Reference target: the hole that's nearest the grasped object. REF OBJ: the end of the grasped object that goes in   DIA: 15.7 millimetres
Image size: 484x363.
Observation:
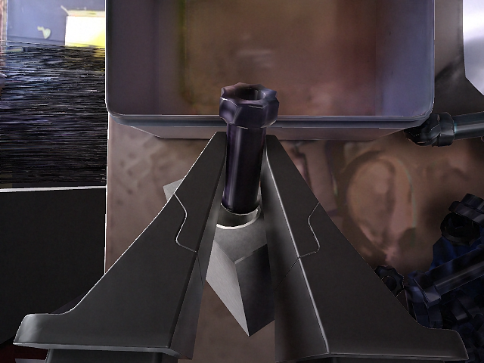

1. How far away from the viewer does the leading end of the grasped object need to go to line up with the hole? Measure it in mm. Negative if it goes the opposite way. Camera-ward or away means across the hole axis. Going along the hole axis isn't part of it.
-3

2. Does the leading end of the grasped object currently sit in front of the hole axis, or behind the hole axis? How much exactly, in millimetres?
Behind, 3 mm

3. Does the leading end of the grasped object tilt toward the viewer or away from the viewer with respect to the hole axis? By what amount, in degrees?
Away, 10 deg
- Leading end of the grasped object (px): (240, 202)
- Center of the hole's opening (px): (234, 212)
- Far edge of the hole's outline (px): (233, 200)
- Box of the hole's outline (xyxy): [212, 199, 257, 226]
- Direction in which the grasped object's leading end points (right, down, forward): [-0.07, 0.79, 0.62]
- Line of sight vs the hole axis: 55 deg
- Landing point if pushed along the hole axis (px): (241, 207)
